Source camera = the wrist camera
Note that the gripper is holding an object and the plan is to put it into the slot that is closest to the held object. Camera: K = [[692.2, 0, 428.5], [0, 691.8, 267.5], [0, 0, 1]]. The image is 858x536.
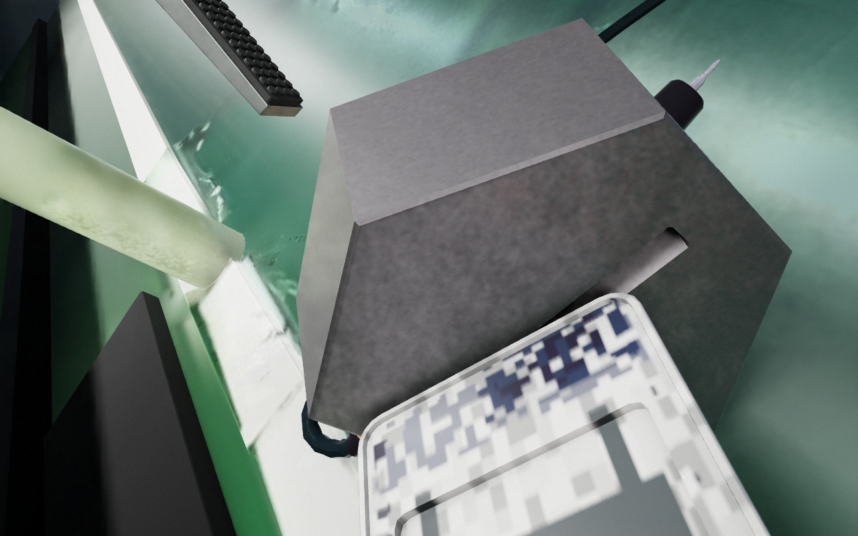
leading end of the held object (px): (490, 365)
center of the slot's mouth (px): (548, 337)
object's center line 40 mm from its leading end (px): (525, 500)
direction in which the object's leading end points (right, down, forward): [-0.11, -0.59, 0.80]
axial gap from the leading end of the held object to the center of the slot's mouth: 3.6 mm
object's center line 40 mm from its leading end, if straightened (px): (542, 510)
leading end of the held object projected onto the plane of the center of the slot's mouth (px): (487, 354)
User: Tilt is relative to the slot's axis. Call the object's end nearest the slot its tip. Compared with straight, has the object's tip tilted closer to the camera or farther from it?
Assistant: Farther from the camera.
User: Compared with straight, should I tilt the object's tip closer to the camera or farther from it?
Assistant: Closer to the camera.
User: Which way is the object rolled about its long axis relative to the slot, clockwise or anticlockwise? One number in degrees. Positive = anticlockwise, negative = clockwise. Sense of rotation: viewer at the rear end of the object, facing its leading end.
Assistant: -13
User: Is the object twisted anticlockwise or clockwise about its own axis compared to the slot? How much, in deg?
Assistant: clockwise, 13 degrees
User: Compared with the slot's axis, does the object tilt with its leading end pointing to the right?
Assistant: yes
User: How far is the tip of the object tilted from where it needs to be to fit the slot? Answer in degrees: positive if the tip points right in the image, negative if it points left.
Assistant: +3°
